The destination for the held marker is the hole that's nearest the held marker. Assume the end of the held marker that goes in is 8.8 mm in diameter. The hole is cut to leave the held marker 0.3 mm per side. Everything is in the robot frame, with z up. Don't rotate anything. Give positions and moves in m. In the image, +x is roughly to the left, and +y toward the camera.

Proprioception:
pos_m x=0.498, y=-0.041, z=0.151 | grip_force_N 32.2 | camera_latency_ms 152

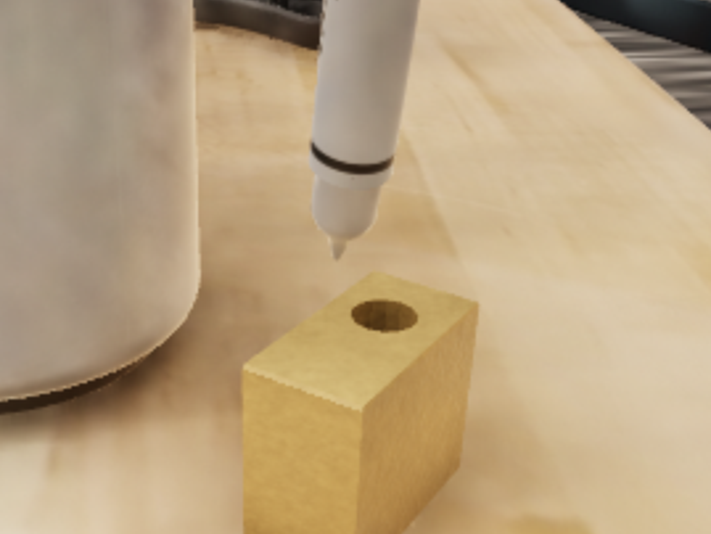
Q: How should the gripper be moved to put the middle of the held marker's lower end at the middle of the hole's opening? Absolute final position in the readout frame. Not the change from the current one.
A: x=0.491, y=-0.040, z=0.143
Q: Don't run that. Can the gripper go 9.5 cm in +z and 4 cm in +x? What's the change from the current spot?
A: x=0.040, y=0.000, z=0.095
